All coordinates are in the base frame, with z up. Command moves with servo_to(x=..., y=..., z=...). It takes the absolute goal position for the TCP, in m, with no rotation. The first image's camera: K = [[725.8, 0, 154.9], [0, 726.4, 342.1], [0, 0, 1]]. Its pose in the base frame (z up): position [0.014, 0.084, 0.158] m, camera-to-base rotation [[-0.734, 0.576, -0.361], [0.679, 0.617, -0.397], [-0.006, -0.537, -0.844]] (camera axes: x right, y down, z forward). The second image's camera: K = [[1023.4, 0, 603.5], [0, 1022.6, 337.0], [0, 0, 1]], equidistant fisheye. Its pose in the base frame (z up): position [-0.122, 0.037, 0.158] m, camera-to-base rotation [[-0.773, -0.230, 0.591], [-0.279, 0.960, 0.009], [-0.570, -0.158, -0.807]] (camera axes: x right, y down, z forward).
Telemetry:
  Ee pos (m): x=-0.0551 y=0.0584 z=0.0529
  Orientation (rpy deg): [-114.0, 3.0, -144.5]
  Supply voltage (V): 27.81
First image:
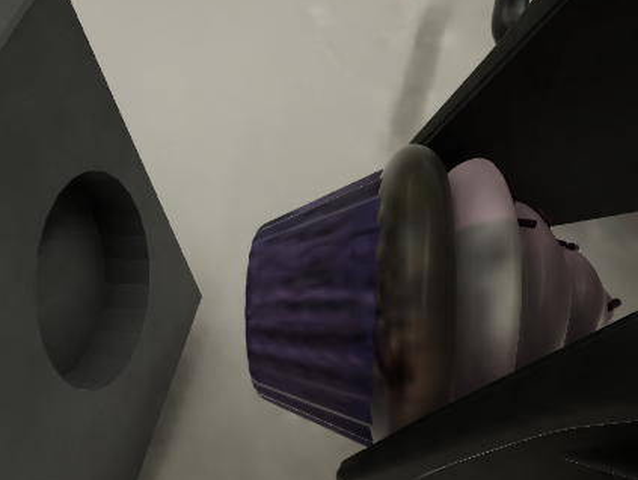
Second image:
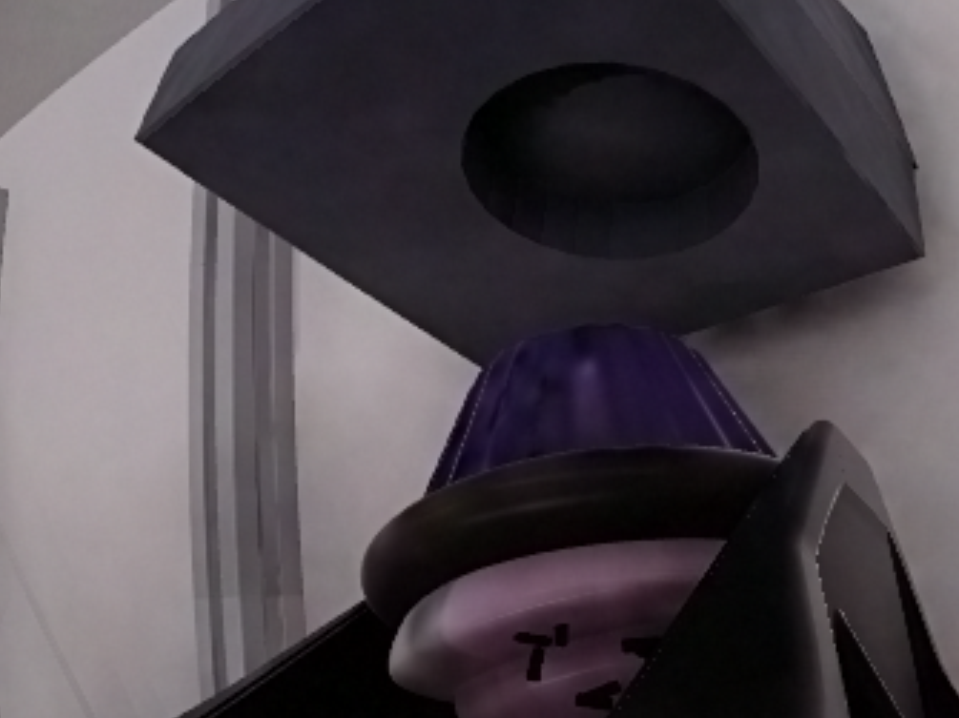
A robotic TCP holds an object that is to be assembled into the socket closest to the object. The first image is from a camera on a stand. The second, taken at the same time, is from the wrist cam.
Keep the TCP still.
servo_to(x=-0.0551, y=0.0584, z=0.0529)
